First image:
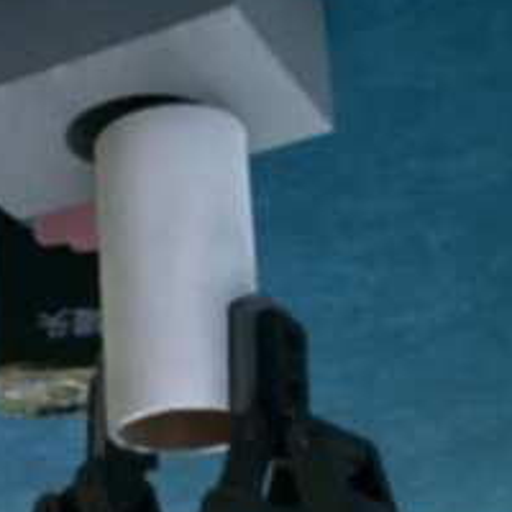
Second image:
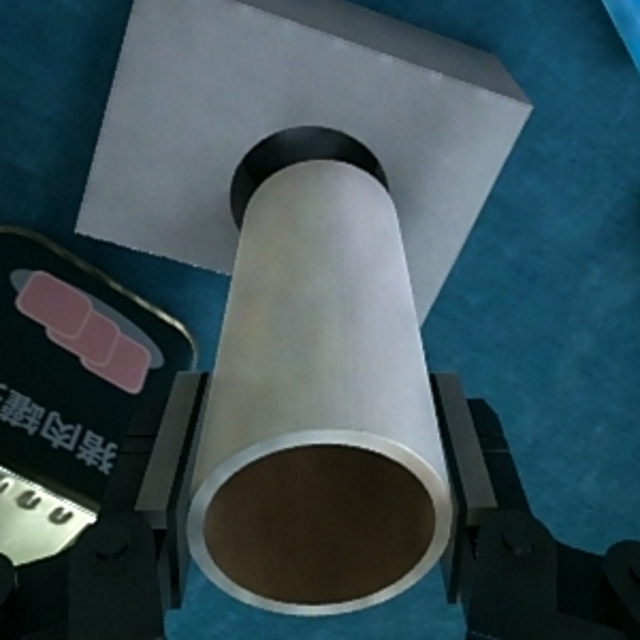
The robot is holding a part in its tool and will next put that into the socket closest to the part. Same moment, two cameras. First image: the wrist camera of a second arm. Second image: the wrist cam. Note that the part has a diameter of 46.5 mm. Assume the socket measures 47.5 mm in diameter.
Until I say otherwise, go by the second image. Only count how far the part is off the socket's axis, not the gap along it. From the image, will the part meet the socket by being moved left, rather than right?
Yes
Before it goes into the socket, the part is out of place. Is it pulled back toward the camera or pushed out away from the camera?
Pushed out
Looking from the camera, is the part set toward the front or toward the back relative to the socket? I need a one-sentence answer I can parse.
It is set toward the back.
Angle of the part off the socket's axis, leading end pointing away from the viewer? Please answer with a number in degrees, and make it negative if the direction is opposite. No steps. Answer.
0
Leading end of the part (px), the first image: (169,142)
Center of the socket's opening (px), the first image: (140,132)
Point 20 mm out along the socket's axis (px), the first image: (143,190)
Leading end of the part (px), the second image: (320,230)
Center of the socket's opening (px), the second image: (309,199)
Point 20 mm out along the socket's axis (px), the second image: (308,236)
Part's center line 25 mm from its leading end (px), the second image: (320,280)
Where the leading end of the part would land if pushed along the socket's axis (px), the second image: (320,226)
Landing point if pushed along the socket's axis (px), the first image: (169,137)
